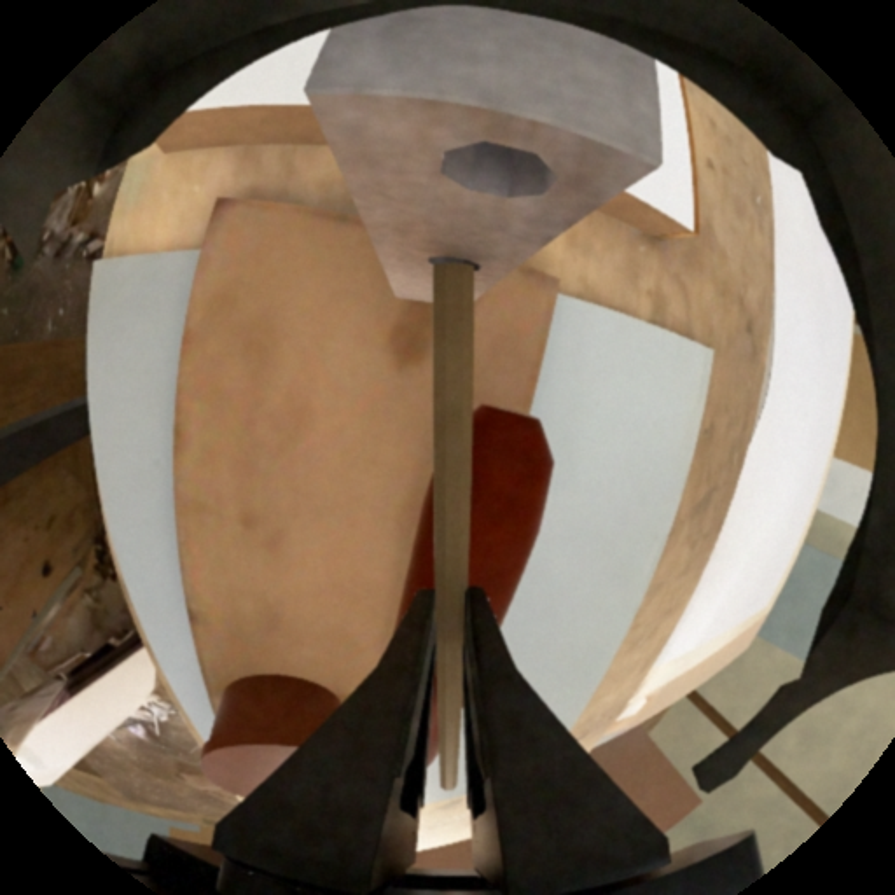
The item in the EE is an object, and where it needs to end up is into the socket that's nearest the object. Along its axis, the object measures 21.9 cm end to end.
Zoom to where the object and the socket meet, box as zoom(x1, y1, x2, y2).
zoom(350, 180, 550, 380)
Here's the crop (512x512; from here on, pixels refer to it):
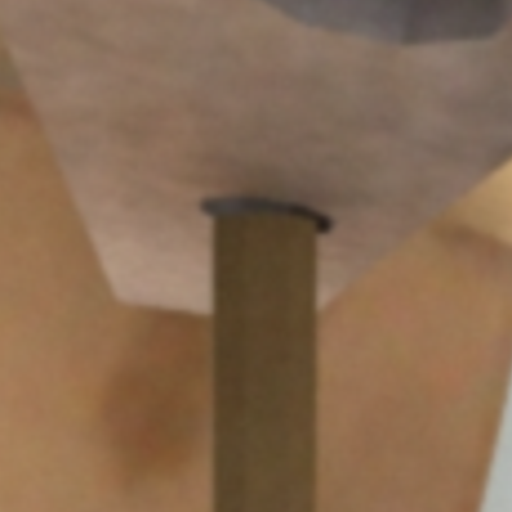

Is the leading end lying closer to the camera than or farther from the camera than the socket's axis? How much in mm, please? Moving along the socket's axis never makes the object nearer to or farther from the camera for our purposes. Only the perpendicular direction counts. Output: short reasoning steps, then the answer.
Leading end at [263, 224], socket at [267, 216]
Gap along the axis ≈ 2.5 mm
Pushed straight in, it lands at [268, 196]
Its miss has a component of 19.6 px closer to the camera
Scale that way ≈ 2.75 px/mm
Offset = 19.6 / 2.75 = 7.1 mm
=> Closer, 7.1 mm

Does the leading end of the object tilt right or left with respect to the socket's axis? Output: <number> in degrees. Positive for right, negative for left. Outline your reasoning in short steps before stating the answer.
Leading end at [263, 224]
10 mm back along its center line: [263, 339]
If it were straight, that would be at [245, 338]
The difference has a component of 18.1 px right
At about 12.01 px/mm, that's 18.1 / 12.01 = 1.5 mm
Its back end leans asin(1.5 / 10) = 9° that way, so its leading end points left
=> -9

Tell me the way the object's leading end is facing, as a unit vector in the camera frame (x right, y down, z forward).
[0.00, -0.96, -0.28]

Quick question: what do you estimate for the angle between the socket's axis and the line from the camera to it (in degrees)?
76 degrees

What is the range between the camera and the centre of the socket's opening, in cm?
8.9 cm

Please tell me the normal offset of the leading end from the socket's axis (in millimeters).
7.2 mm
